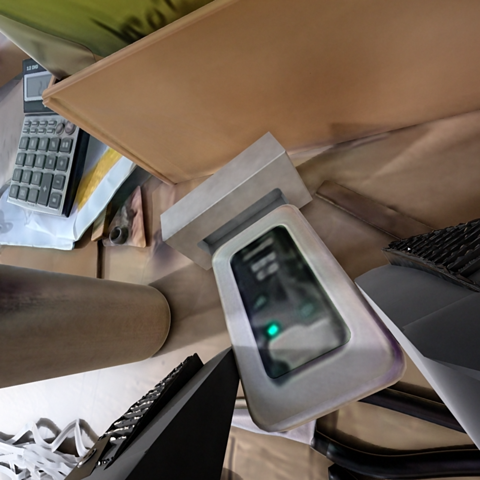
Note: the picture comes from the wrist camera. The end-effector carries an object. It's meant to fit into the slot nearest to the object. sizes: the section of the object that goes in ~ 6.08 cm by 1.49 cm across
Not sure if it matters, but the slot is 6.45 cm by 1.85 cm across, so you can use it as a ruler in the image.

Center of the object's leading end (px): (252, 232)
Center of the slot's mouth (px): (242, 224)
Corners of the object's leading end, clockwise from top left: (214, 249), (282, 201), (291, 215), (226, 259)
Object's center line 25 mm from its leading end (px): (266, 261)
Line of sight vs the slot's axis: 44°
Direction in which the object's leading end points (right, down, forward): [-0.26, -0.67, 0.69]
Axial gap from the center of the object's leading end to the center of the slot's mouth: 0.0100 m
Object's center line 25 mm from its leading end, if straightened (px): (266, 262)
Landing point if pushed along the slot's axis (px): (248, 222)
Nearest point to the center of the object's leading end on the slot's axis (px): (247, 234)

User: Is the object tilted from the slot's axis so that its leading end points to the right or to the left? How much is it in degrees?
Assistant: 0°

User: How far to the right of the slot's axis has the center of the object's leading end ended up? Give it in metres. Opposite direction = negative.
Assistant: 0.0038
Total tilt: 1°
